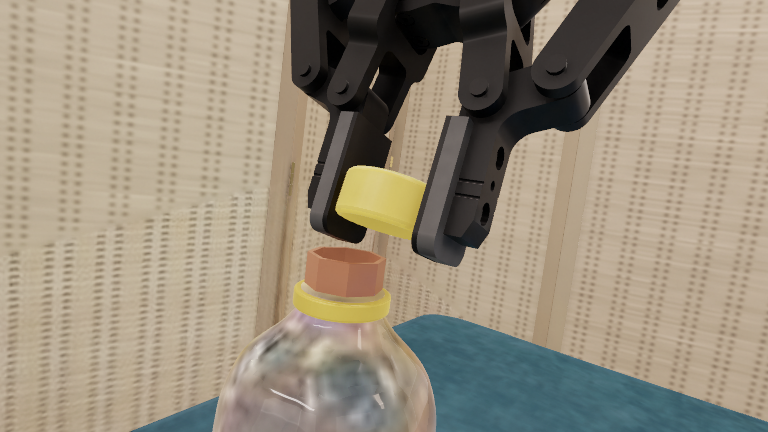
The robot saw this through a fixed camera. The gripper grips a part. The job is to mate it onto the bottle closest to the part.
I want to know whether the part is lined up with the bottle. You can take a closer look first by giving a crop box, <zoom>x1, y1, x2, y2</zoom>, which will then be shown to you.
<zoom>280, 130, 500, 350</zoom>
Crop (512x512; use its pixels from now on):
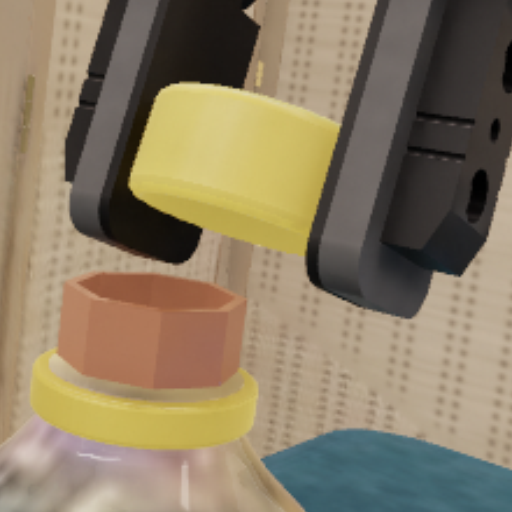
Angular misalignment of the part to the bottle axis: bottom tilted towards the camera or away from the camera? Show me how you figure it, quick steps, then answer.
If it were straight, the part would be seen about 82° from end-on
It's seen about 97° from end-on
Its upper end leans 97 - 82 = 15° away from the camera, so its bottom points towards the camera
=> Towards
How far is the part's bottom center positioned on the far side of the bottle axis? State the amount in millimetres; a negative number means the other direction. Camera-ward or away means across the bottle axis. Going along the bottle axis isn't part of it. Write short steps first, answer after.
Bottom at (237, 226), bottle at (156, 290)
Gap along the axis ≈ 10.6 mm
Pushed straight on, it lands at (227, 309)
Its miss has a component of 11.3 px towards the camera
Scale that way ≈ 1.65 px/mm
Offset = 11.3 / 1.65 = 6.8 mm
=> -6.8
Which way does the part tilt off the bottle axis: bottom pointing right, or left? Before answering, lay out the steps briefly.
Bottom at (237, 226)
10 mm back along its center line: (261, 151)
If it were straight, that would be at (247, 147)
The difference has a component of 14.8 px right
At about 8.01 px/mm, that's 14.8 / 8.01 = 1.8 mm
Its upper end leans asin(1.8 / 10) = 10° that way, so its bottom points left
=> Left
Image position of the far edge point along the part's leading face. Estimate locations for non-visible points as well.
(227, 237)
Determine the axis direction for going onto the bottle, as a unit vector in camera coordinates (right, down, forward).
[-0.12, 0.99, 0.11]
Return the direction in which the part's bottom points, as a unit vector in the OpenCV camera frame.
[-0.30, 0.94, -0.15]
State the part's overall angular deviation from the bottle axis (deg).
18
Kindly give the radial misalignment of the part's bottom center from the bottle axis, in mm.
11.6
